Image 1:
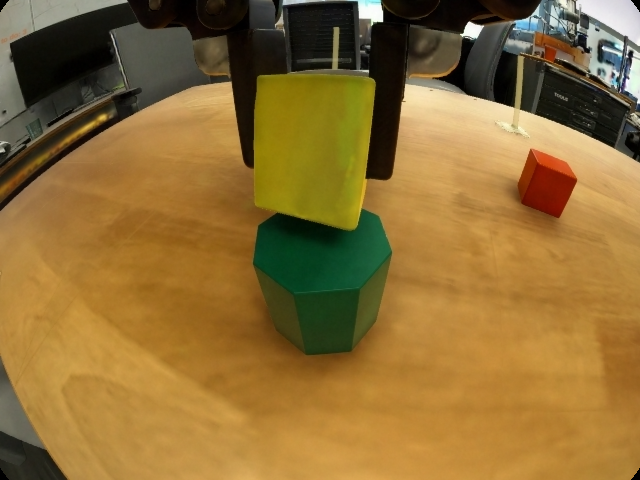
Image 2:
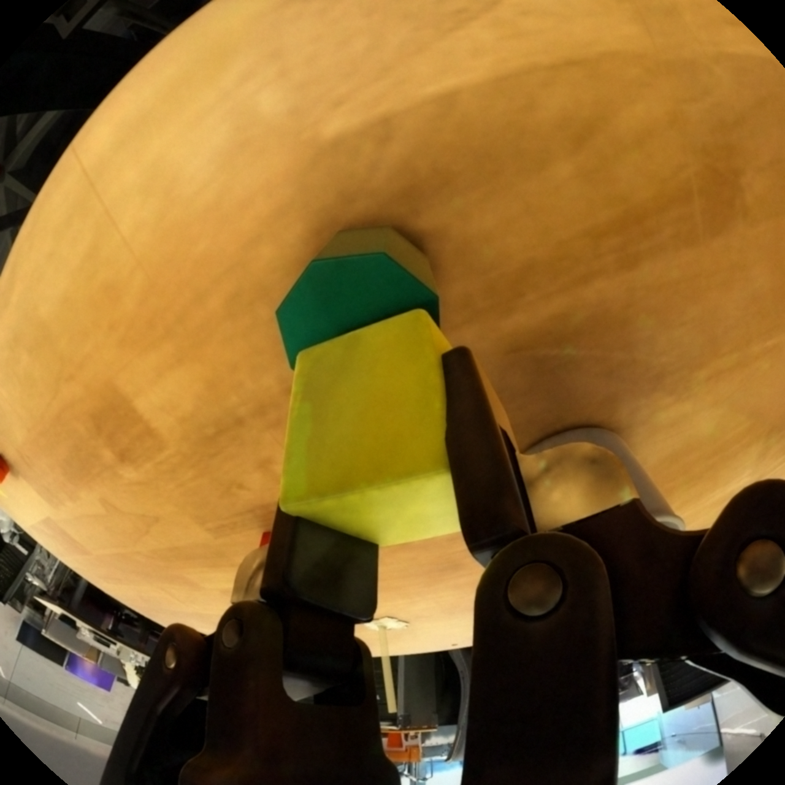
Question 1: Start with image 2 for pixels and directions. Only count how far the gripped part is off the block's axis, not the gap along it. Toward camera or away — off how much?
4.3 mm away from the camera.
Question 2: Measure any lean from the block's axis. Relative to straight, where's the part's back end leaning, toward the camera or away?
It's leaning away from the camera.
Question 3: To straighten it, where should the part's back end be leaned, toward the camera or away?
It should be leaned toward the camera.
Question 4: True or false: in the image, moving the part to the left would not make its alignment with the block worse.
True
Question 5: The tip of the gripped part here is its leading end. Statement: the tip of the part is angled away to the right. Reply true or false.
false
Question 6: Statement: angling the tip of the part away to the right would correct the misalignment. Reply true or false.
true
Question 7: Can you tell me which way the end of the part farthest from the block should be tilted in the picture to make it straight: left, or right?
Left
